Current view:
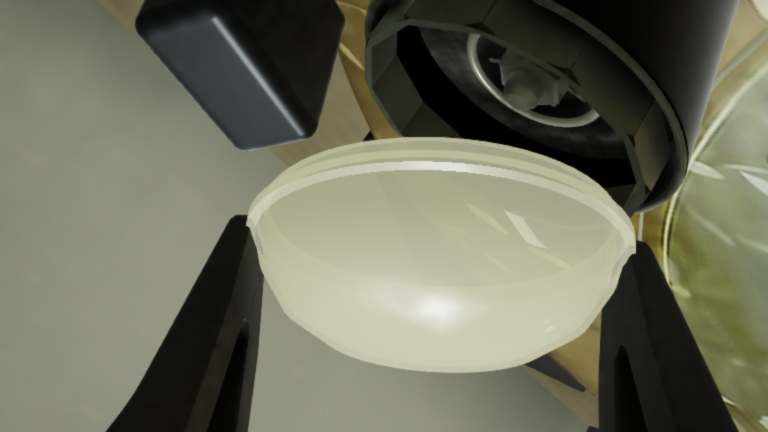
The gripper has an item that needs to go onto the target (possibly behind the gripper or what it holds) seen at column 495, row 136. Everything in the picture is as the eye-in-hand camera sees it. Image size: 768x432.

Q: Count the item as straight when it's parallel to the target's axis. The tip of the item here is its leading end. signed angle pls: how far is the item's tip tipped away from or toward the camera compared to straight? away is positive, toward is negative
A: +8°

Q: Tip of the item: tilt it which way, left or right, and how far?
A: 26° to the right

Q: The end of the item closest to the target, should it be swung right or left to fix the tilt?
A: It should be swung right.

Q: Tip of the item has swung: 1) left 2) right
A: 1
